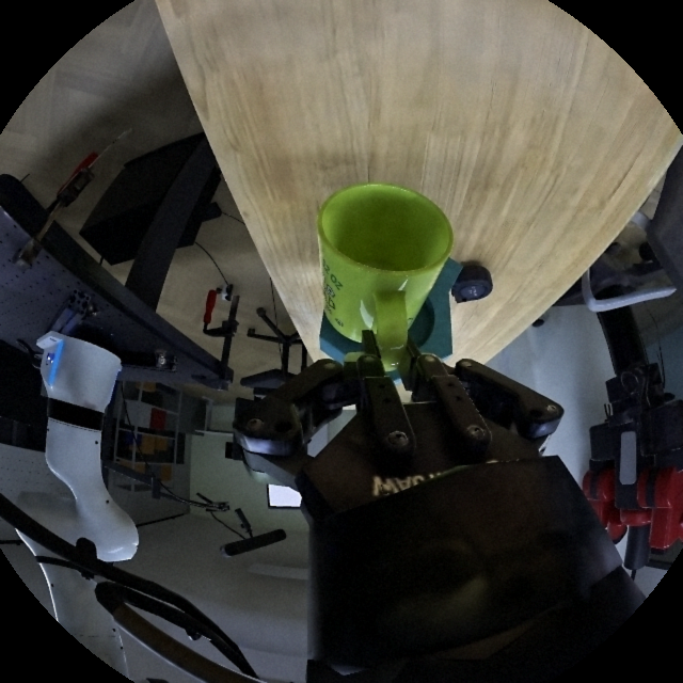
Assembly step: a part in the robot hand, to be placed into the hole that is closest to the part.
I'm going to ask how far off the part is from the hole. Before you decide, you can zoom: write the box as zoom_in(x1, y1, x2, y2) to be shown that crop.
zoom_in(210, 160, 460, 410)
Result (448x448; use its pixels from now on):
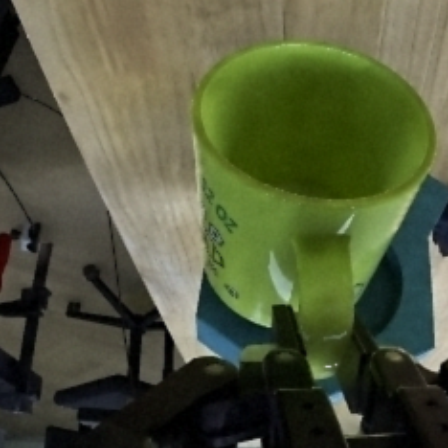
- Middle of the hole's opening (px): (323, 269)
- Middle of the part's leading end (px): (287, 252)
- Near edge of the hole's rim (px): (299, 344)
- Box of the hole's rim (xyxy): [239, 202, 402, 349]
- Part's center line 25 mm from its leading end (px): (293, 224)
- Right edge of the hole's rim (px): (401, 297)
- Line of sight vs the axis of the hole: 31.5°
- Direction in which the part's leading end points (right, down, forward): [-0.02, 0.39, 0.92]
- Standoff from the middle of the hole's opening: 14.0 mm
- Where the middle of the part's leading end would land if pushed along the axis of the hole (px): (284, 266)
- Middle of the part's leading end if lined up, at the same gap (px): (328, 256)
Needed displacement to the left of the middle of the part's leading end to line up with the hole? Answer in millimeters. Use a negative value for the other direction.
-20.0
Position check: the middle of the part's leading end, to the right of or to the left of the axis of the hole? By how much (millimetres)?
Left, 20.0 mm
